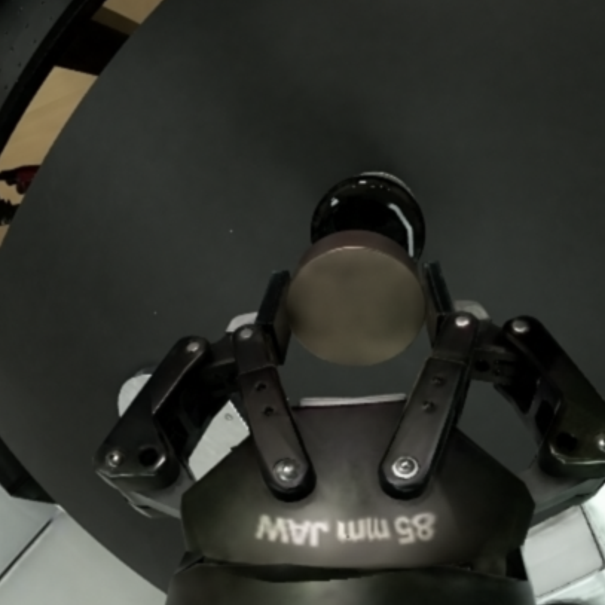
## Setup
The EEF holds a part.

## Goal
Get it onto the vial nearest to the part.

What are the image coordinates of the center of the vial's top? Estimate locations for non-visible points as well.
x=363, y=244
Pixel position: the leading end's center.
x=356, y=289
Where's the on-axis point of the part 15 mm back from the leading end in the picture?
x=355, y=308
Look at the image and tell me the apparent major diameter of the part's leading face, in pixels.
128 px
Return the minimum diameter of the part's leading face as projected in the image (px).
111 px
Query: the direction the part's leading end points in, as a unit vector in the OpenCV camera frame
[0.03, -0.37, 0.93]
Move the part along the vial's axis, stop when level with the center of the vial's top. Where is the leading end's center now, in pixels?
x=361, y=273
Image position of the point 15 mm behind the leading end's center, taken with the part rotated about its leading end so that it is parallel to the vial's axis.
x=352, y=302
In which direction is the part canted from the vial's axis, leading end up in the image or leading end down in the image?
up
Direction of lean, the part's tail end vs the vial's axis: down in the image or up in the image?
down
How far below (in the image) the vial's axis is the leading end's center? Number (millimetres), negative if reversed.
+14
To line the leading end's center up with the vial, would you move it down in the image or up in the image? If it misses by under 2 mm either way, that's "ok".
up
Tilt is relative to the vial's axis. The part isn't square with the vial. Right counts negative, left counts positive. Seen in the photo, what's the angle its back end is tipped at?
-4°
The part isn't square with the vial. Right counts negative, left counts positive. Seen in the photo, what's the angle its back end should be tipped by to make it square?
4°
